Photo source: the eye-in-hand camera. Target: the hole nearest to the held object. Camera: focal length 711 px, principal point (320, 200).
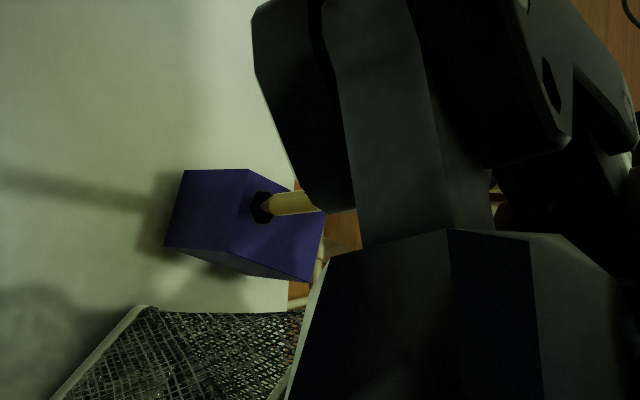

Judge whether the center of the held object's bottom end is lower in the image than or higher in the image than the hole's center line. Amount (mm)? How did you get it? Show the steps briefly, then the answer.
Leading end at (259, 207), hole at (263, 207)
Gap along the axis ≈ 0.9 mm
Pushed straight in, it lands at (257, 207)
Its miss has a component of 0.2 px up in the image
Scale that way ≈ 2.73 px/mm
Offset = 0.2 / 2.73 = 0.1 mm
Answer: Higher, 0.1 mm
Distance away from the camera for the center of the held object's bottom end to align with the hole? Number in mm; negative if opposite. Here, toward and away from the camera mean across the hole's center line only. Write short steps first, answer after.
Leading end at (259, 207), hole at (263, 207)
Gap along the axis ≈ 0.9 mm
Pushed straight in, it lands at (257, 207)
Its miss has a component of 5.8 px toward the camera
Scale that way ≈ 1.99 px/mm
Offset = 5.8 / 1.99 = 2.9 mm
Answer: 2.9
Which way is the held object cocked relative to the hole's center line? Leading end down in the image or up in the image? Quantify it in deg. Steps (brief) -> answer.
Leading end at (259, 207)
20 mm back along its center line: (293, 202)
If it were straight, that would be at (299, 208)
The difference has a component of 5.5 px up in the image
At about 2.91 px/mm, that's 5.5 / 2.91 = 1.9 mm
Its back end leans asin(1.9 / 20) = 5° that way, so its leading end points down in the image
Answer: Down, 5°
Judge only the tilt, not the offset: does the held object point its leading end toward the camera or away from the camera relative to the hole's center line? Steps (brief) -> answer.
Leading end at (259, 207)
20 mm back along its center line: (293, 202)
If it were straight, that would be at (299, 208)
The difference has a component of 5.3 px toward the camera
At about 2.01 px/mm, that's 5.3 / 2.01 = 2.6 mm
Its back end leans asin(2.6 / 20) = 7° that way, so its leading end points away from the camera
Answer: Away
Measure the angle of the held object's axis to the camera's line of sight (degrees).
36°
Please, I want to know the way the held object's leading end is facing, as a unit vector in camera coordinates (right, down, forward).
[-0.65, 0.08, 0.75]
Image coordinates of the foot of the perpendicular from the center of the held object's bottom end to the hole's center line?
(264, 207)
